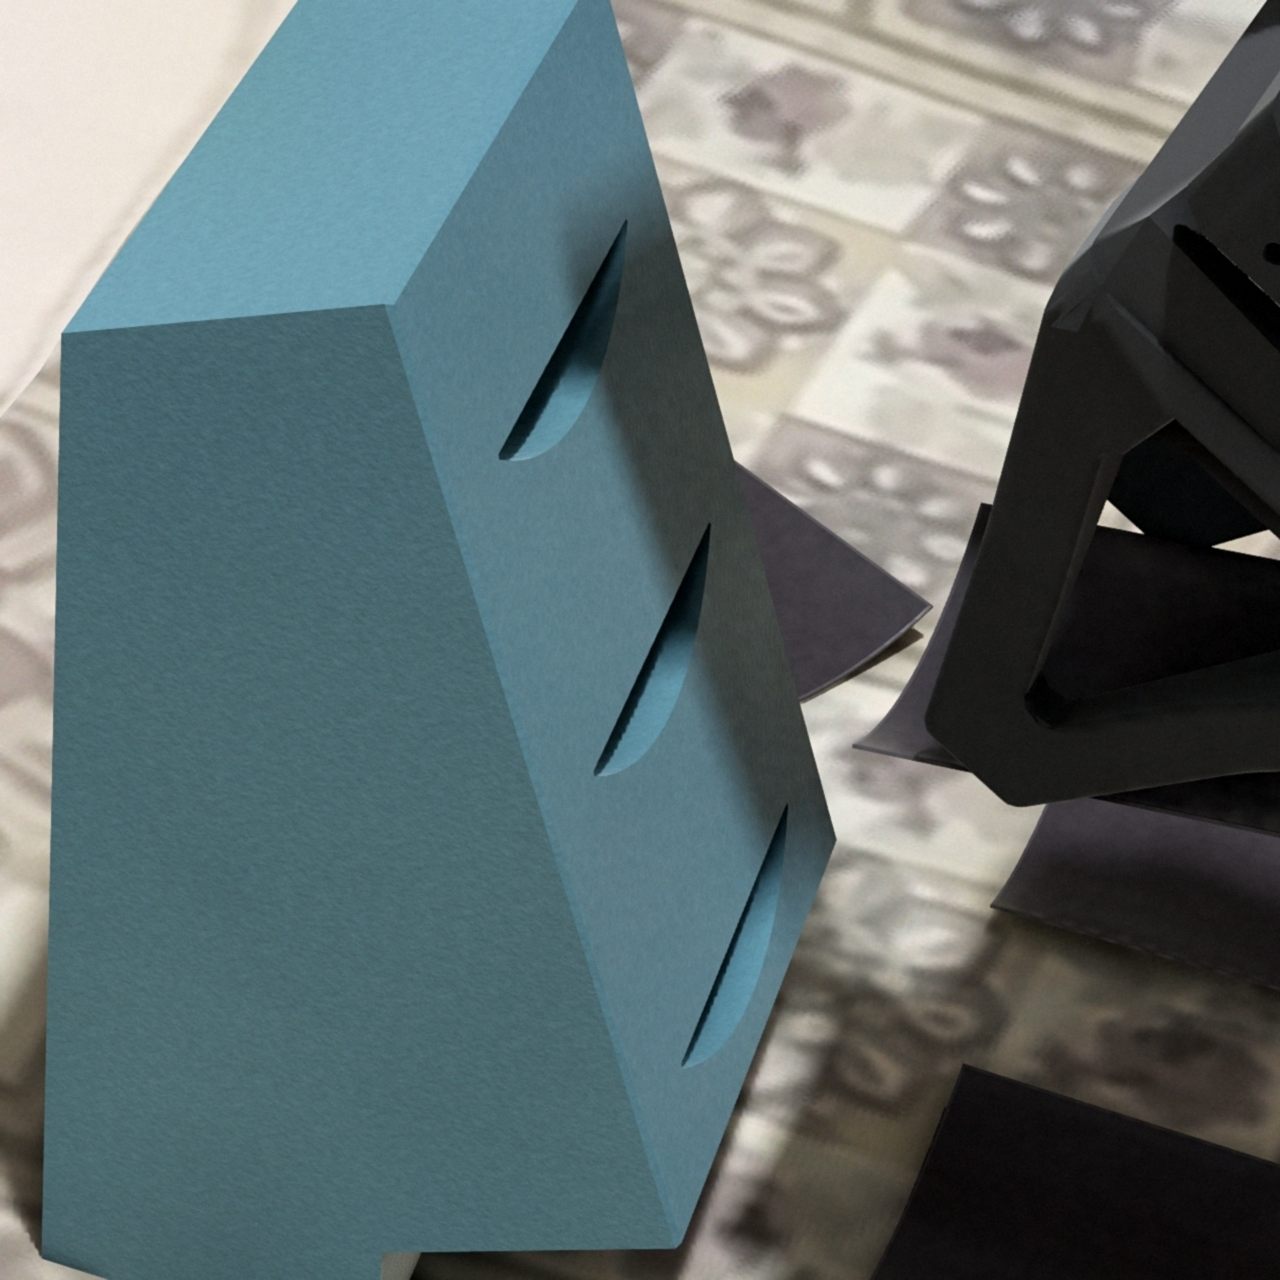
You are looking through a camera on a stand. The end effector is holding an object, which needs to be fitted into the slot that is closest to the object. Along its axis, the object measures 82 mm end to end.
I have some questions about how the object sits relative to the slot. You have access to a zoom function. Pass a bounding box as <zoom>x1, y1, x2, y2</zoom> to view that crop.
<zoom>470, 330, 1200, 1060</zoom>
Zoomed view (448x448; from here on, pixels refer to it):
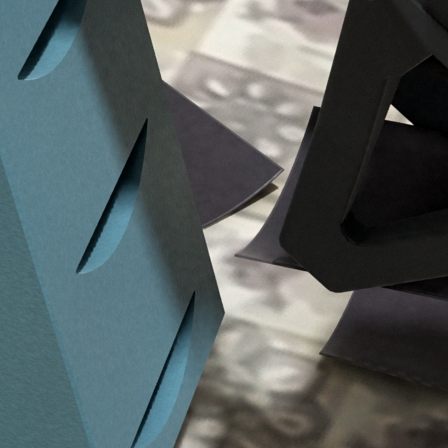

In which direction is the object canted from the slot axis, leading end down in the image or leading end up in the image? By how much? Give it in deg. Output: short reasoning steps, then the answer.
Leading end at (275, 192)
20 mm back along its center line: (378, 213)
If it were straight, that would be at (378, 186)
The difference has a component of 27.1 px down in the image
At about 5.39 px/mm, that's 27.1 / 5.39 = 5.0 mm
Its rear end leans asin(5.0 / 20) = 14° that way, so its leading end points up in the image
Answer: Up, 14°

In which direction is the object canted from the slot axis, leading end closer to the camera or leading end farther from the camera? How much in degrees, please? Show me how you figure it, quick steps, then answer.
If it were straight, the object would be seen about 73° from end-on
It's seen about 77° from end-on
Its rear end leans 77 - 73 = 4° farther from the camera, so its leading end points closer to the camera
Answer: Closer, 4°

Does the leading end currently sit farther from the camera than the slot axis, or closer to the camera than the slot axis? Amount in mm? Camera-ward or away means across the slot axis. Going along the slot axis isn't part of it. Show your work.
Leading end at (275, 192), slot at (118, 212)
Gap along the axis ≈ 31.6 mm
Pushed straight in, it lands at (117, 201)
Its miss has a component of 0.6 px closer to the camera
Scale that way ≈ 1.8 px/mm
Offset = 0.6 / 1.8 = 0.3 mm
Answer: Closer, 0.3 mm
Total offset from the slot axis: 2.0 mm
